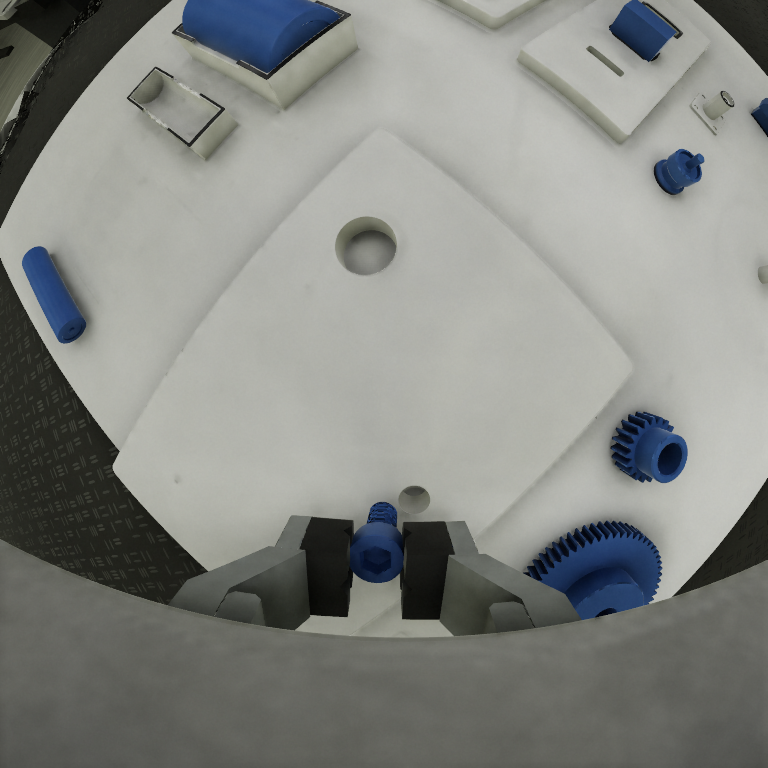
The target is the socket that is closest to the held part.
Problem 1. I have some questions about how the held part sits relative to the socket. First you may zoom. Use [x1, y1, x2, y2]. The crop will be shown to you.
[300, 460, 470, 630]
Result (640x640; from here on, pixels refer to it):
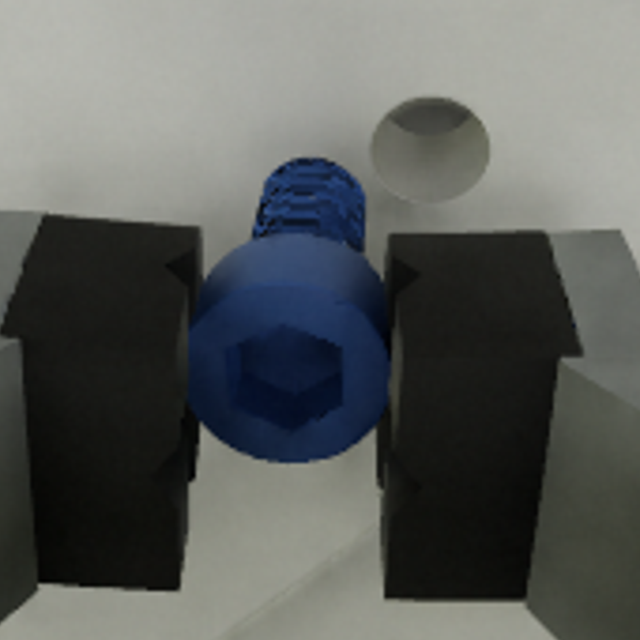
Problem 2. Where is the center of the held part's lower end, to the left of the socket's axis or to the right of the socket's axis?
Left
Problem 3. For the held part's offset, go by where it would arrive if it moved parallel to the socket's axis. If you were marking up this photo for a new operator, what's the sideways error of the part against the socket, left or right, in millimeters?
Left, 9 mm
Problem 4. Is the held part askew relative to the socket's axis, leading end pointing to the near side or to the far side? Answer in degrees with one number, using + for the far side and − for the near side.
4.2
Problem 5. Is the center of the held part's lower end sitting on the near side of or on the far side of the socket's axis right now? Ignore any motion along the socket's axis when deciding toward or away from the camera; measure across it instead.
Far side
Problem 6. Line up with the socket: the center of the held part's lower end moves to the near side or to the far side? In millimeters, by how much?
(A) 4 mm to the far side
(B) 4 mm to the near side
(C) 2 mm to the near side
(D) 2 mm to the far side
B
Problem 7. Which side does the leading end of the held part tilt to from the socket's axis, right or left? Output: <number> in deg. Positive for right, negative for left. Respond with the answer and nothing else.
-0.5
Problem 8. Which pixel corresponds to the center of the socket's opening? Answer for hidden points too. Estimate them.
(430, 152)
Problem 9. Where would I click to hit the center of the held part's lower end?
(313, 203)
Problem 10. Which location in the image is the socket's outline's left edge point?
(371, 148)
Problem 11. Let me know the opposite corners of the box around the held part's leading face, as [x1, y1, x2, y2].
[261, 155, 366, 250]
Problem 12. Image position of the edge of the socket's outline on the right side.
(489, 155)
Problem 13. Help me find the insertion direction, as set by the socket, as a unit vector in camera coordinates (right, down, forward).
[0.07, -0.11, 0.99]
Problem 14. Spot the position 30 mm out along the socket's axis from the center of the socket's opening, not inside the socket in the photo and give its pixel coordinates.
(432, 360)
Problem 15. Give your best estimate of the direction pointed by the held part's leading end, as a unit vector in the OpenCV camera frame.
[0.06, -0.04, 1.00]
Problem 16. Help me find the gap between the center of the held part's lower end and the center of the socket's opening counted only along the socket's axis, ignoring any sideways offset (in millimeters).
1 mm
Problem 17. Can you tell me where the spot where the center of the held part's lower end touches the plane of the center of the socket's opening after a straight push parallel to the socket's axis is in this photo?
(315, 195)
